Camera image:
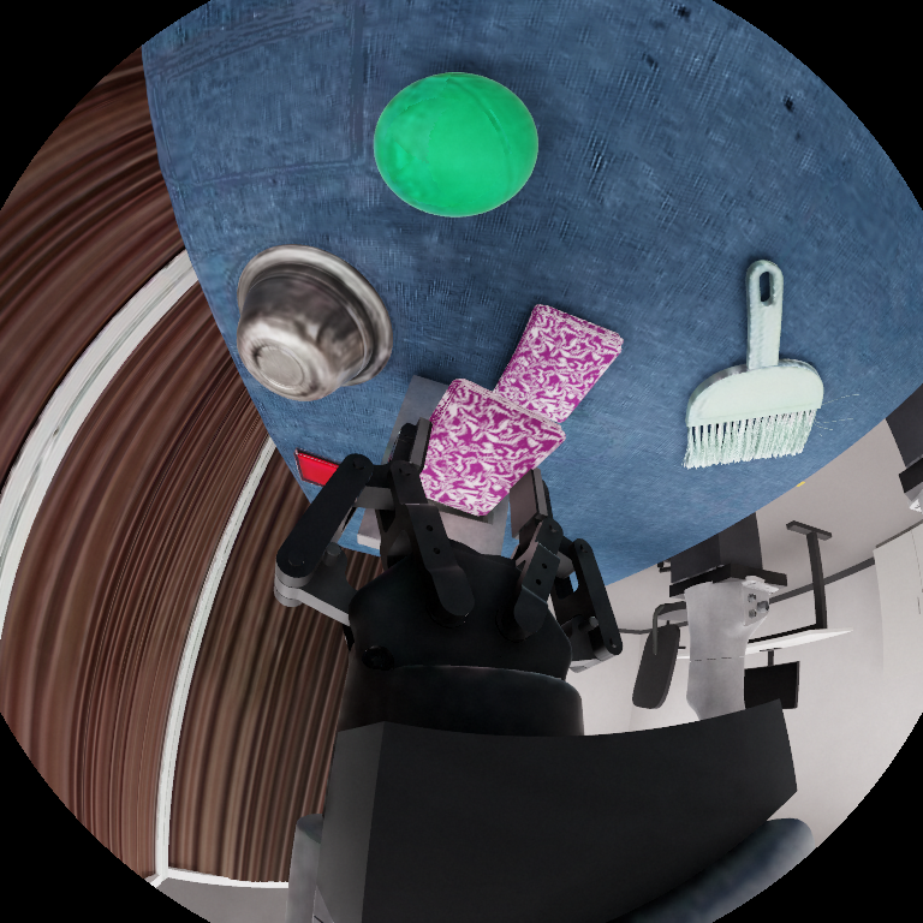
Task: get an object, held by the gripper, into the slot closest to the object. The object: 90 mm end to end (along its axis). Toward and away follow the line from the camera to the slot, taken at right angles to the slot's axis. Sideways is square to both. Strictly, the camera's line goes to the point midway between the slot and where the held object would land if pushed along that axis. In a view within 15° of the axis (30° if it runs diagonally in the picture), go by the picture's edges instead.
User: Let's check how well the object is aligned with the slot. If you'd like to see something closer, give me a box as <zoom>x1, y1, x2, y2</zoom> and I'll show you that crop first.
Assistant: <zoom>340, 370, 580, 610</zoom>
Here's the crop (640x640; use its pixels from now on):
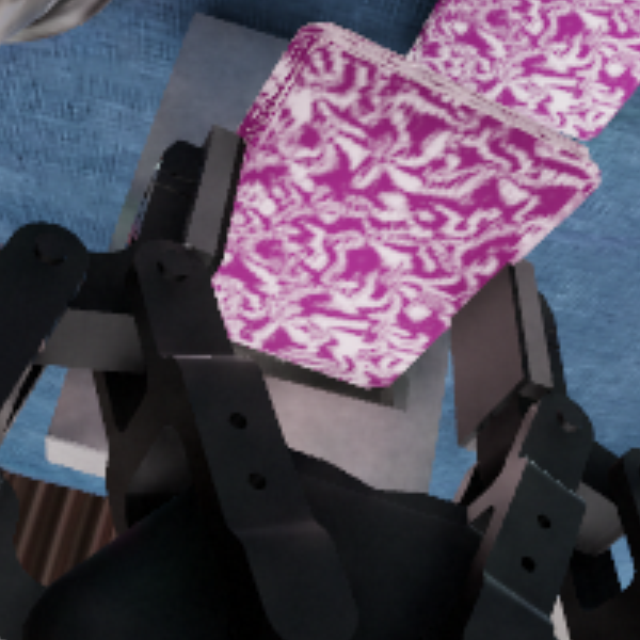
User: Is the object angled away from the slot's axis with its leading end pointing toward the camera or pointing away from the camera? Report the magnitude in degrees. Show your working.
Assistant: Leading end at [261, 343]
50 mm back along its center line: [360, 223]
If it were straight, that would be at [313, 246]
The difference has a component of 47.3 px away from the camera
At about 4.38 px/mm, that's 47.3 / 4.38 = 10.8 mm
Its back end leans asin(10.8 / 50) = 12° that way, so its leading end points toward the camera
So: toward, 12°
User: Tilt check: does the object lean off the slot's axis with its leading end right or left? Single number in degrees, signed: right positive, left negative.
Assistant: -7
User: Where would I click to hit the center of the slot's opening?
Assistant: [269, 357]
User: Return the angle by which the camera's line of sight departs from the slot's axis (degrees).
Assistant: 24°
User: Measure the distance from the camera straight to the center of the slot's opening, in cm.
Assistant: 23.0 cm
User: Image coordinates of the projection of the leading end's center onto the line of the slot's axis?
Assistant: [272, 351]
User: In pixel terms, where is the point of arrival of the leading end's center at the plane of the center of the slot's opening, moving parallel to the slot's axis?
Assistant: [258, 349]
